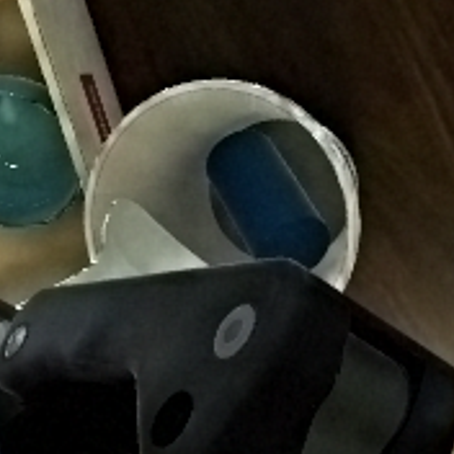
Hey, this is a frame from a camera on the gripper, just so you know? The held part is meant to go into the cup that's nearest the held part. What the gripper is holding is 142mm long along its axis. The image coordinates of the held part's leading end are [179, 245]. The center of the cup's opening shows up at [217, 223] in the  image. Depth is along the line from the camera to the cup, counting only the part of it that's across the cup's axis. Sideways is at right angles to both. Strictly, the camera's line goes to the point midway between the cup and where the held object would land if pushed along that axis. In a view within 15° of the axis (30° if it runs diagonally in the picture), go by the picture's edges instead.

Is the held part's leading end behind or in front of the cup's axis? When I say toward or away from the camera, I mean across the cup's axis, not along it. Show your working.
Leading end at [179, 245], cup at [217, 223]
Gap along the axis ≈ 59.0 mm
Pushed straight in, it lands at [229, 217]
Its miss has a component of 13.2 px toward the viewer
Scale that way ≈ 3.1 px/mm
Offset = 13.2 / 3.1 = 4.3 mm
=> In front
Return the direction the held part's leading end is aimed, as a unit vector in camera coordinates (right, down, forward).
[0.23, -0.22, 0.95]
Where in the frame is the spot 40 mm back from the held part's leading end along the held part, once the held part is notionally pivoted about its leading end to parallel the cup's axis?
[133, 270]
